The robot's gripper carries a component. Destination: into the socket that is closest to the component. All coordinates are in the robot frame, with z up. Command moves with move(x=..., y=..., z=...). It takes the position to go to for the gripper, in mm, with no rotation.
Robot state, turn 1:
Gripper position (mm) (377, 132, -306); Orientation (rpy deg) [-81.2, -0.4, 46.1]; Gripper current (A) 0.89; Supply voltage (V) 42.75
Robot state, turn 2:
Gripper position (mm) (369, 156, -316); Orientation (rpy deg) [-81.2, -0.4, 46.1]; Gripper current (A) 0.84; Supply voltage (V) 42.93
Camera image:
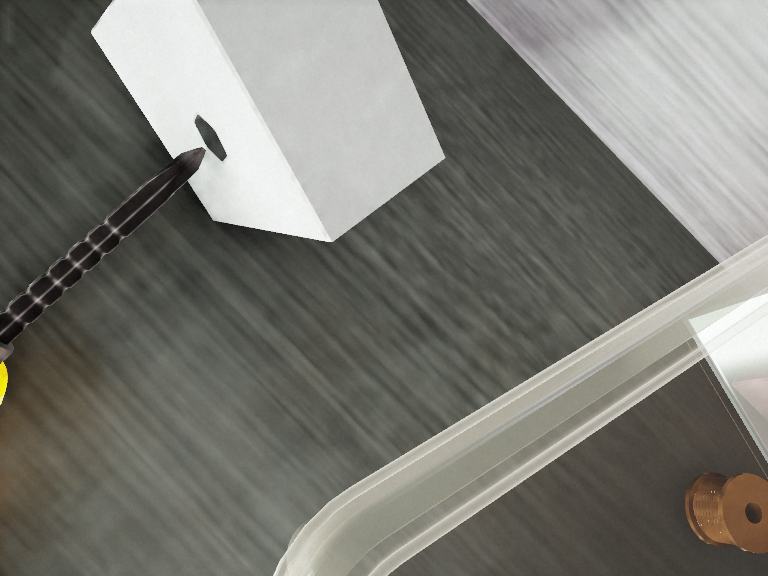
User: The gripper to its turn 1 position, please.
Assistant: move(x=377, y=132, z=-306)
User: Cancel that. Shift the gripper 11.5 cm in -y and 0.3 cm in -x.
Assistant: move(x=366, y=41, z=-316)
